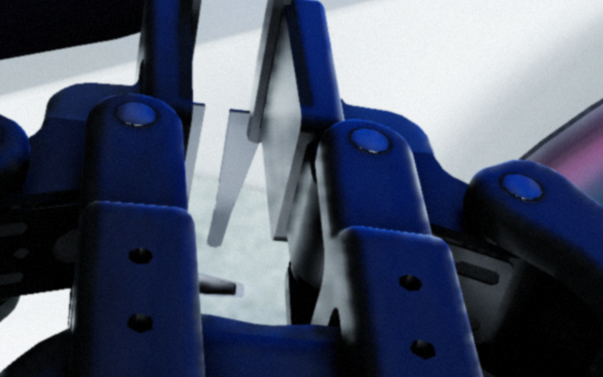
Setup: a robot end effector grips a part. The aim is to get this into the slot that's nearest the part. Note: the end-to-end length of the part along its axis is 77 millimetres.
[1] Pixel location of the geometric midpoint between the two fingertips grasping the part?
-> (226, 42)
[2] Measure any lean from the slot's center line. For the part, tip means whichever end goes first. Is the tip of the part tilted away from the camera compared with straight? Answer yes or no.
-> no
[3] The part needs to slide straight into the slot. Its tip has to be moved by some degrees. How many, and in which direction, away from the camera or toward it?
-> 3 degrees, away from the camera.
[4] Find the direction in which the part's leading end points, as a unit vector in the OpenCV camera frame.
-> [-0.14, 0.87, 0.48]
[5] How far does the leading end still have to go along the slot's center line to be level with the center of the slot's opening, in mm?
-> 10 mm
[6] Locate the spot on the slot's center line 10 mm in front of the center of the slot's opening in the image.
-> (205, 241)
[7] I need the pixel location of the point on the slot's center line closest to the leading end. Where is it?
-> (205, 240)
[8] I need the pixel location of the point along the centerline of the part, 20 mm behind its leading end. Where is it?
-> (211, 147)
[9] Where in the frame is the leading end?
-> (195, 242)
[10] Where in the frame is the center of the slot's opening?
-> (191, 281)
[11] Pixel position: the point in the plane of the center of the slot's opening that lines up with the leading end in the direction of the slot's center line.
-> (181, 284)
